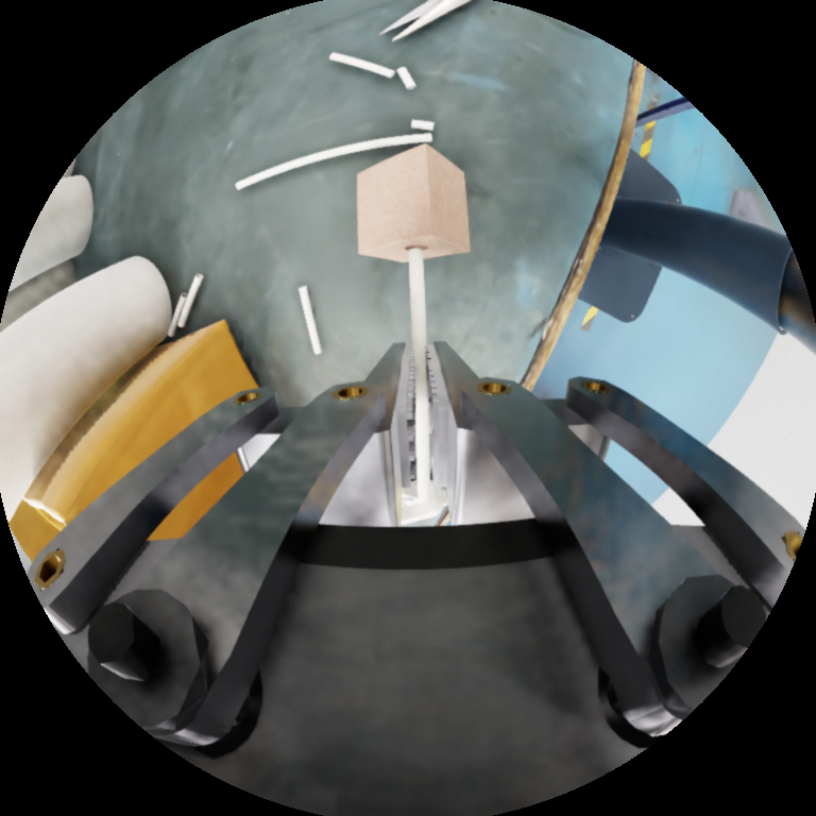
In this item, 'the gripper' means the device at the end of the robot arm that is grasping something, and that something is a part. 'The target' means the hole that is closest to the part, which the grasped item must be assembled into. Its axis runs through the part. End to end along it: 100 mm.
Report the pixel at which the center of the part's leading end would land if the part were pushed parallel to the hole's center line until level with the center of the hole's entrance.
[415, 244]
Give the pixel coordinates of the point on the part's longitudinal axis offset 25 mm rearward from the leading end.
[418, 313]
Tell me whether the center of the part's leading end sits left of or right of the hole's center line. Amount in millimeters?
0.5 mm left
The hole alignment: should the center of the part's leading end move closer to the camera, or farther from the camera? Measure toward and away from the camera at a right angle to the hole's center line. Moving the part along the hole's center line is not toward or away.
farther
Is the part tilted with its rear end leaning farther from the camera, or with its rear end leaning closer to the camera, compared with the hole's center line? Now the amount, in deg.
5° closer
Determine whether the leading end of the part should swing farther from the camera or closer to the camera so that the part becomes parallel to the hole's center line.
closer
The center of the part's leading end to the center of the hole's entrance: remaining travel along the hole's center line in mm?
2.6 mm
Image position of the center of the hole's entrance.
[416, 248]
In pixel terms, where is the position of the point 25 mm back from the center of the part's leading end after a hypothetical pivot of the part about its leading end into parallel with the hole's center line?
[417, 313]
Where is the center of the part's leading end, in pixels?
[415, 250]
